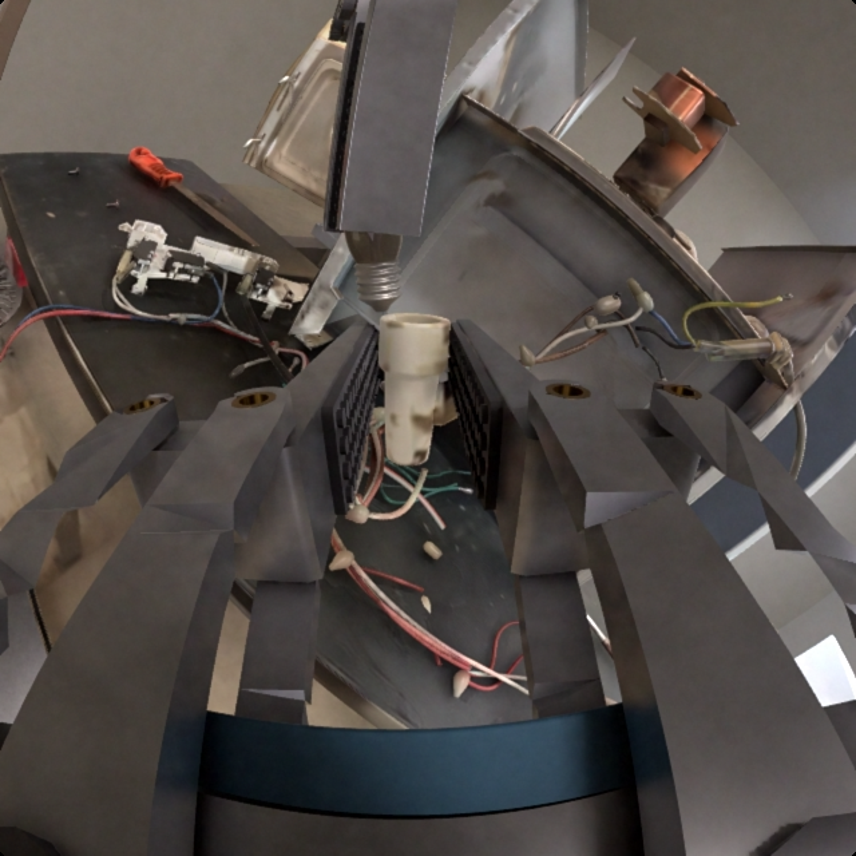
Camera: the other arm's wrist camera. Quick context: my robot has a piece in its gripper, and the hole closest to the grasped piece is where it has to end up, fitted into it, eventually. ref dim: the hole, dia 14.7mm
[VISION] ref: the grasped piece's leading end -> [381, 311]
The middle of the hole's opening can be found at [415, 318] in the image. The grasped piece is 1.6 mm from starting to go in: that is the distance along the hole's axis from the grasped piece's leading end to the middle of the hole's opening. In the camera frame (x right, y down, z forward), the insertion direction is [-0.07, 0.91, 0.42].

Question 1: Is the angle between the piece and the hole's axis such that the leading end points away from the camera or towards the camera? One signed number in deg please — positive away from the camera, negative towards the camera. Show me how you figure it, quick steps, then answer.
If it were straight, the piece would be seen about 81° from end-on
It's seen about 77° from end-on
Its back end leans 81 - 77 = 4° towards the camera, so its leading end points away from the camera
=> 4
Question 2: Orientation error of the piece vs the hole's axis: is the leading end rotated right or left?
right
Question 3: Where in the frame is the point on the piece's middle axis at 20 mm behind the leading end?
[375, 246]
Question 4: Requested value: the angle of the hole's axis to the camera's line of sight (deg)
80°
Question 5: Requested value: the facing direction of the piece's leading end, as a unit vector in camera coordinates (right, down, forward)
[0.07, 0.87, 0.49]
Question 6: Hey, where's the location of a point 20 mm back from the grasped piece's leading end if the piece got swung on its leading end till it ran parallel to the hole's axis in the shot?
[385, 246]
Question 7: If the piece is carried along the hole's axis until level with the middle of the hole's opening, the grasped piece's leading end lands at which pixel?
[381, 316]
